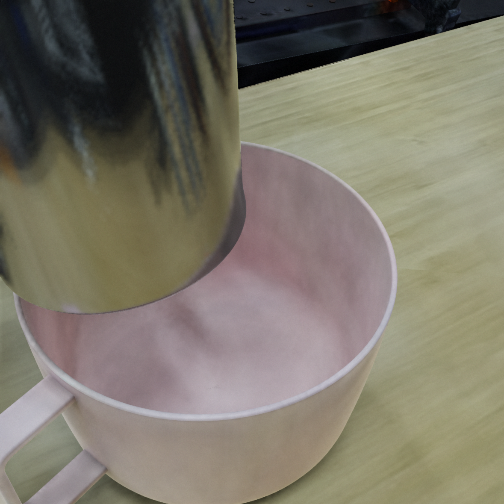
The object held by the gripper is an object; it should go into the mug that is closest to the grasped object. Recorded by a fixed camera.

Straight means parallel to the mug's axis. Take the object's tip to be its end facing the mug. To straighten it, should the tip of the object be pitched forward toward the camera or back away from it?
The tip should be pitched back away from the camera.
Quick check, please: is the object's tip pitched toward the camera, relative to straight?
Yes
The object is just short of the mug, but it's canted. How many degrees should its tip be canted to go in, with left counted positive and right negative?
+7°
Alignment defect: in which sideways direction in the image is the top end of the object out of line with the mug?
Left
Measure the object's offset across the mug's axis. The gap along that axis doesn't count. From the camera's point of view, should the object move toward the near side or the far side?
Toward the far side.
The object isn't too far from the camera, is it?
No, it isn't.
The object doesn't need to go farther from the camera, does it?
Yes, it does.
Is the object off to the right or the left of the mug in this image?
The left
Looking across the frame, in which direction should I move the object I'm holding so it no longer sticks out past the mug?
To the right.
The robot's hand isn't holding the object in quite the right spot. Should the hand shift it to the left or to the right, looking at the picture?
It should shift it to the right.
